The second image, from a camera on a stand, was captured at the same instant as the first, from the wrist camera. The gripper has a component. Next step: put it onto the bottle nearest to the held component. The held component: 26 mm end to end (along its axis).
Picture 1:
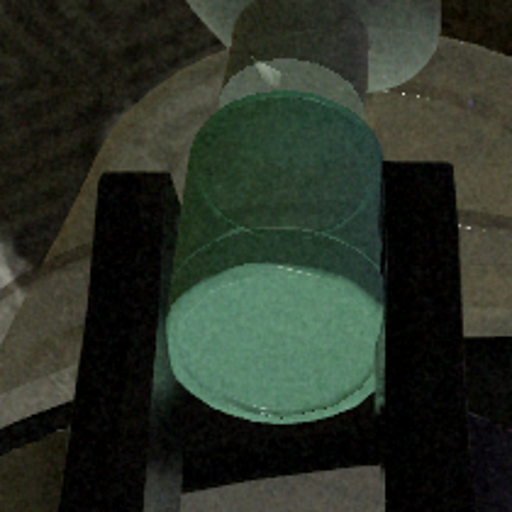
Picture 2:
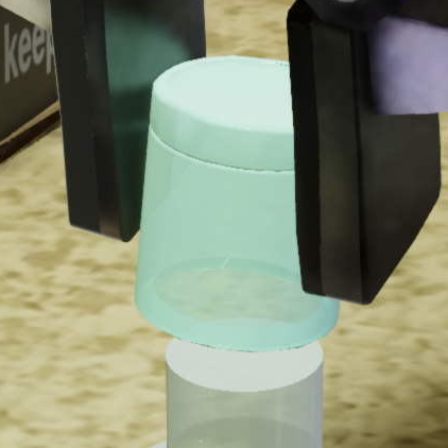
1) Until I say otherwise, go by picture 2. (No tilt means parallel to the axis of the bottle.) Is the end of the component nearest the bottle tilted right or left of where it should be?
left
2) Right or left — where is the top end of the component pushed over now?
It is pushed over to the right.
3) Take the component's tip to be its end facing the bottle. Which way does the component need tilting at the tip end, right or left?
Right
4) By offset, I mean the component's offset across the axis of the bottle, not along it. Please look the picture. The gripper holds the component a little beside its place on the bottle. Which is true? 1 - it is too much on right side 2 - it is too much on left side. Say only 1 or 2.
2
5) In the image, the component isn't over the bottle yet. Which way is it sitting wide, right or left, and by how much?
Left, 0.9 mm
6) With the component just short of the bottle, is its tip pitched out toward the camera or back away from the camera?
Out toward the camera
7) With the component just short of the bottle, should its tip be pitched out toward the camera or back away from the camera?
Back away from the camera
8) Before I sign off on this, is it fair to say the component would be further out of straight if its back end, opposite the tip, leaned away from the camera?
Yes
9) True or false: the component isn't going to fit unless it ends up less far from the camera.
False
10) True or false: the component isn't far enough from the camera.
True
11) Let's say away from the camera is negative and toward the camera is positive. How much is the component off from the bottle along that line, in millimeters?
+1.6 mm
